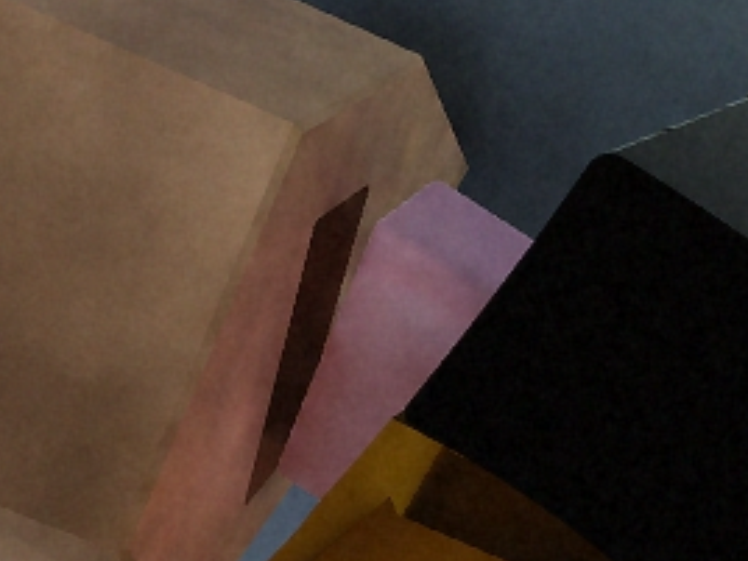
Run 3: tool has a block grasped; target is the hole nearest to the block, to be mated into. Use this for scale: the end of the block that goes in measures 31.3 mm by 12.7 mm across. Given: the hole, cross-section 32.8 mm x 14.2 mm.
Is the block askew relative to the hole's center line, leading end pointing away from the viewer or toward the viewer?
Away
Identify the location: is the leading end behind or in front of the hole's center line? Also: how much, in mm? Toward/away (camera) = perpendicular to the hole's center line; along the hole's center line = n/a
6 mm in front
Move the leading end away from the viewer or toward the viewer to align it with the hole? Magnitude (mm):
6 mm away
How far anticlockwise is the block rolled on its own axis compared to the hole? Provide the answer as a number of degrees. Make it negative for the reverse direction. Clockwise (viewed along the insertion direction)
7
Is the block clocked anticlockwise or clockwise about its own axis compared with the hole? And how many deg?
7 degrees anticlockwise
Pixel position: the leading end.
[346, 331]
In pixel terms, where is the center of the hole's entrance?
[304, 351]
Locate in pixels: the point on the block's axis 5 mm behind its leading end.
[394, 362]
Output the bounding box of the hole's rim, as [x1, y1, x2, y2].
[238, 173, 373, 519]
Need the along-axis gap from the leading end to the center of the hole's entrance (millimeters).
4
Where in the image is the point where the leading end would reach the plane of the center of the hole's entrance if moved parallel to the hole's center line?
[304, 314]
